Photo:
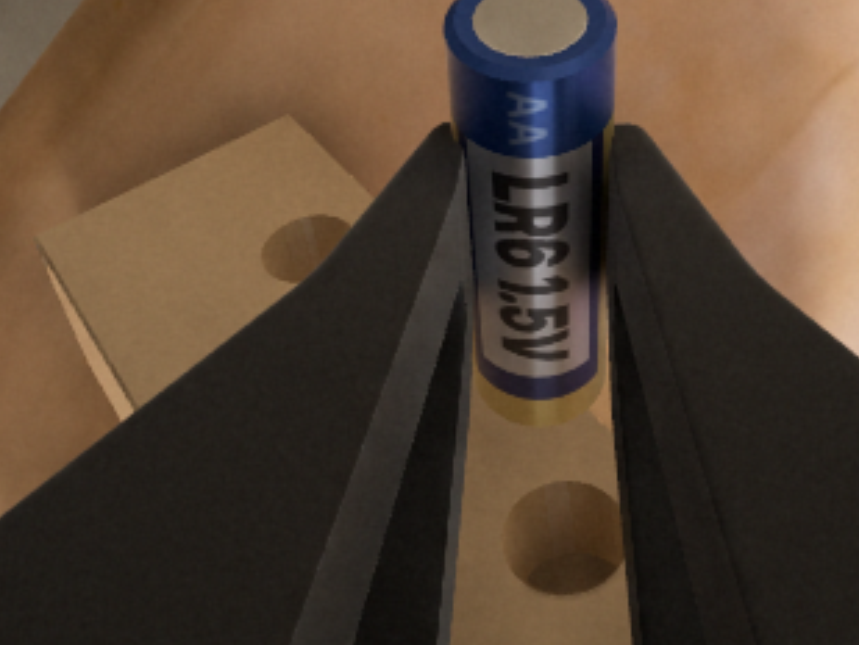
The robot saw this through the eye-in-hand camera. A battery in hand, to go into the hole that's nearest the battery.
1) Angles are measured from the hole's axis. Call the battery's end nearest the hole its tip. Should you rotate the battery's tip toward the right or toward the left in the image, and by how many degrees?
Toward the right, 4°
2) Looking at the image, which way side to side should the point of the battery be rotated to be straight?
Right
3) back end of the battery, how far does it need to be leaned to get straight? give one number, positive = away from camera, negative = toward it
+7°
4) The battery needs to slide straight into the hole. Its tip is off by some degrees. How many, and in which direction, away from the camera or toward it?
7 degrees, away from the camera.
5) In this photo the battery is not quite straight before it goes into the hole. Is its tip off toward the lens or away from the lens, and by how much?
Away from the lens, 7°
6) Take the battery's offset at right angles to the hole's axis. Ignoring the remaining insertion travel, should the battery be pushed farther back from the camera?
No.
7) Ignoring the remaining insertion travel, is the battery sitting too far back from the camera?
Yes.
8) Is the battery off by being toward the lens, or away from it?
Away from the lens, 3 mm.
